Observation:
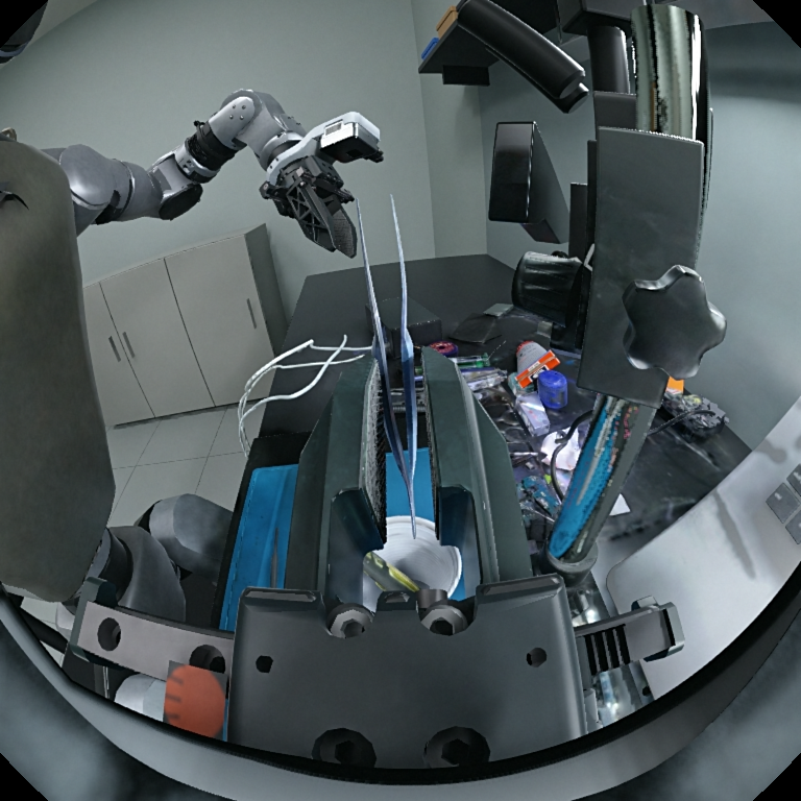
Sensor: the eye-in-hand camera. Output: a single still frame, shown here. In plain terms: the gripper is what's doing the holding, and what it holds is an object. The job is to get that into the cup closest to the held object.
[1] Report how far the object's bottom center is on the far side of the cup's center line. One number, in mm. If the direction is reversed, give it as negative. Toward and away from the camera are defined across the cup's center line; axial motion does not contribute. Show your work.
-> Bottom at (414, 532), cup at (398, 563)
Gap along the axis ≈ 42.2 mm
Pushed straight in, it lands at (419, 574)
Its miss has a component of 14.2 px towards the camera
Scale that way ≈ 1.51 px/mm
Offset = 14.2 / 1.51 = 9.4 mm
Answer: -9.4
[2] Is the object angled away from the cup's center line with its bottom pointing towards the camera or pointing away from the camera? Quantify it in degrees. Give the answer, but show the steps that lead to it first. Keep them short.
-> Bottom at (414, 532)
50 mm back along its center line: (406, 461)
If it were straight, that would be at (406, 454)
The difference has a component of 6.6 px towards the camera
At about 1.88 px/mm, that's 6.6 / 1.88 = 3.5 mm
Its upper end leans asin(3.5 / 50) = 4° that way, so its bottom points away from the camera
Answer: Away, 4°
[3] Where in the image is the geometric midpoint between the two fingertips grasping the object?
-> (395, 354)
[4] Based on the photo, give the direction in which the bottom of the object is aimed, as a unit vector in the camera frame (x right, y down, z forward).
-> [0.09, 0.78, 0.62]
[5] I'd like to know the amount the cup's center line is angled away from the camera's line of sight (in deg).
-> 31°
